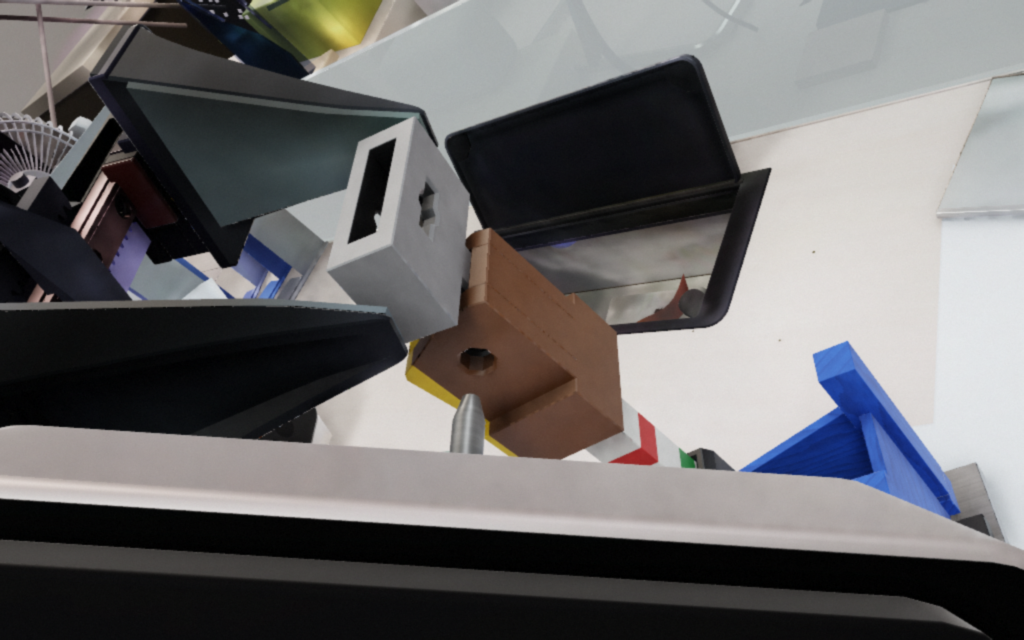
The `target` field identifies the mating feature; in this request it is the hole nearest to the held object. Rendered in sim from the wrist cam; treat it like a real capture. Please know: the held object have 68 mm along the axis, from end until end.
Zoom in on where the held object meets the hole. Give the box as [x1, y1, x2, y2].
[400, 310, 560, 470]
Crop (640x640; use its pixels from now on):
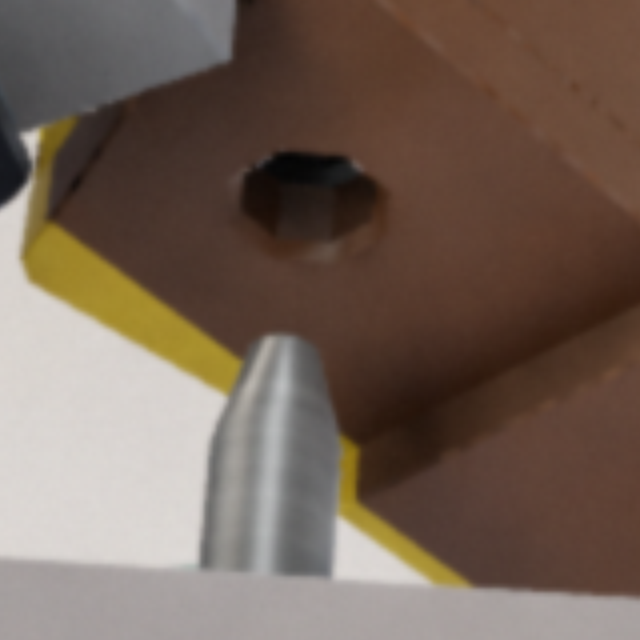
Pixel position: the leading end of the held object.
(284, 347)
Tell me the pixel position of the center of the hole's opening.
(307, 206)
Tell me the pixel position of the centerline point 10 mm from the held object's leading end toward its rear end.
(270, 516)
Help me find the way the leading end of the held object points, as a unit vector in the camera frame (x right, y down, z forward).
[0.05, -0.83, 0.55]
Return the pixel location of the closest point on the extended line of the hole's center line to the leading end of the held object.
(297, 347)
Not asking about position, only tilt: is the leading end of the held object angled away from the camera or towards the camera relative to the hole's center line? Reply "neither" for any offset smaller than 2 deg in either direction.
Towards
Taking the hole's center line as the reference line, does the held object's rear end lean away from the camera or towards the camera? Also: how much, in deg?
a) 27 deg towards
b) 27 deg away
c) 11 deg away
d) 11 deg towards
c
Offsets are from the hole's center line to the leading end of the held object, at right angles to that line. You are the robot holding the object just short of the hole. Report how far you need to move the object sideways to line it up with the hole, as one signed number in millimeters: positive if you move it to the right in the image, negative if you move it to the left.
+0.7 mm
